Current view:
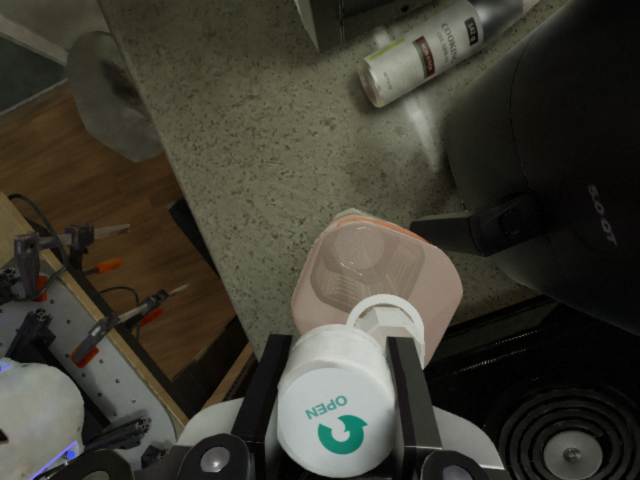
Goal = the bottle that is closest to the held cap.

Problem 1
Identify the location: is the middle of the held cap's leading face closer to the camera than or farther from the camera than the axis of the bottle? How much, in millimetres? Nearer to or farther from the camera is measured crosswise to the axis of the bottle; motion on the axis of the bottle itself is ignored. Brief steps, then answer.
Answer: Leading end at (338, 374), bottle at (391, 354)
Gap along the axis ≈ 22.4 mm
Pushed straight on, it lands at (340, 342)
Its miss has a component of 15.4 px closer to the camera
Scale that way ≈ 2.67 px/mm
Offset = 15.4 / 2.67 = 5.8 mm
Final answer: Closer, 5.8 mm
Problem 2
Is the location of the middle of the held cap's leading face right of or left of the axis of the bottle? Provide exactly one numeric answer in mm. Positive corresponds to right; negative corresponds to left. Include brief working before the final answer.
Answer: Leading end at (338, 374), bottle at (391, 354)
Gap along the axis ≈ 22.4 mm
Pushed straight on, it lands at (340, 342)
Its miss has a component of 49.4 px left
Scale that way ≈ 2.79 px/mm
Offset = 49.4 / 2.79 = 17.7 mm
Final answer: -17.7
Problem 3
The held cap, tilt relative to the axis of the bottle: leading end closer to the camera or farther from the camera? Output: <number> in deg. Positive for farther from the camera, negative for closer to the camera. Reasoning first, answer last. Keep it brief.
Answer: Leading end at (338, 374)
20 mm back along its center line: (336, 416)
If it were straight, that would be at (335, 417)
The difference has a component of 1.3 px closer to the camera
At about 3.96 px/mm, that's 1.3 / 3.96 = 0.3 mm
Its back end leans asin(0.3 / 20) = 1° that way, so its leading end points farther from the camera
Final answer: 1
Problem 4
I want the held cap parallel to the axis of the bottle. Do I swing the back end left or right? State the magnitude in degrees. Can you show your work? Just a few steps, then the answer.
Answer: Leading end at (338, 374)
20 mm back along its center line: (336, 416)
If it were straight, that would be at (335, 417)
The difference has a component of 1.1 px right
At about 4.2 px/mm, that's 1.1 / 4.2 = 0.3 mm
Its back end leans asin(0.3 / 20) = 1° that way, so its leading end points left
Final answer: Left, 1°
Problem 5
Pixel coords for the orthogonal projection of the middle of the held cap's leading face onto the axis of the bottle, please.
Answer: (400, 388)
